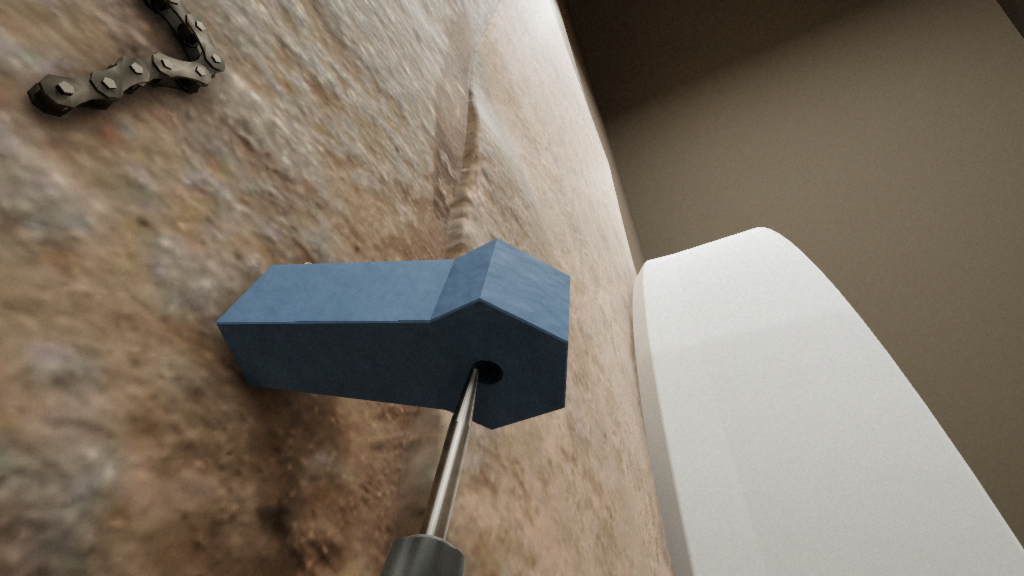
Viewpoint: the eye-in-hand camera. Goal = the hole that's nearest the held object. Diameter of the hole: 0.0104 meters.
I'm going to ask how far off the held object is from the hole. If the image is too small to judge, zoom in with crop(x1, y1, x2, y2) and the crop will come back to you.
crop(420, 340, 550, 470)
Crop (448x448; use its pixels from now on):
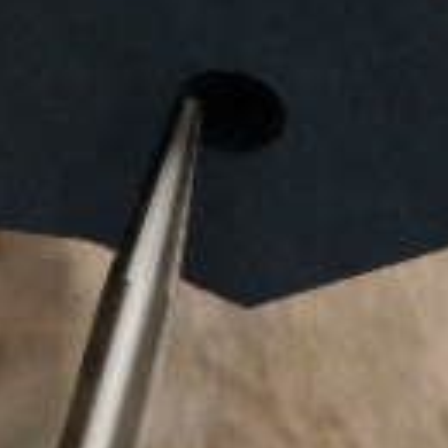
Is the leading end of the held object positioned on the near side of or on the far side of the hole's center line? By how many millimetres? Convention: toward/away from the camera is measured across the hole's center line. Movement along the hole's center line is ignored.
0 mm
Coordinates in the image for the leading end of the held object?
(187, 105)
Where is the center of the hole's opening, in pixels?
(228, 112)
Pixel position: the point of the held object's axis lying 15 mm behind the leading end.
(153, 243)
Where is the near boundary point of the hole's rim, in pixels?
(239, 71)
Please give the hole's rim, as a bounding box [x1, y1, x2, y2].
[170, 70, 287, 153]
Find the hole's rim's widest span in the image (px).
117
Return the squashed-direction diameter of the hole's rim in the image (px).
81
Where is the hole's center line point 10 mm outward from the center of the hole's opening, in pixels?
(209, 200)
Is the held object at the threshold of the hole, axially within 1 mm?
Yes
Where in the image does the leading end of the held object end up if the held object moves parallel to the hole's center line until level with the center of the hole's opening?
(189, 100)
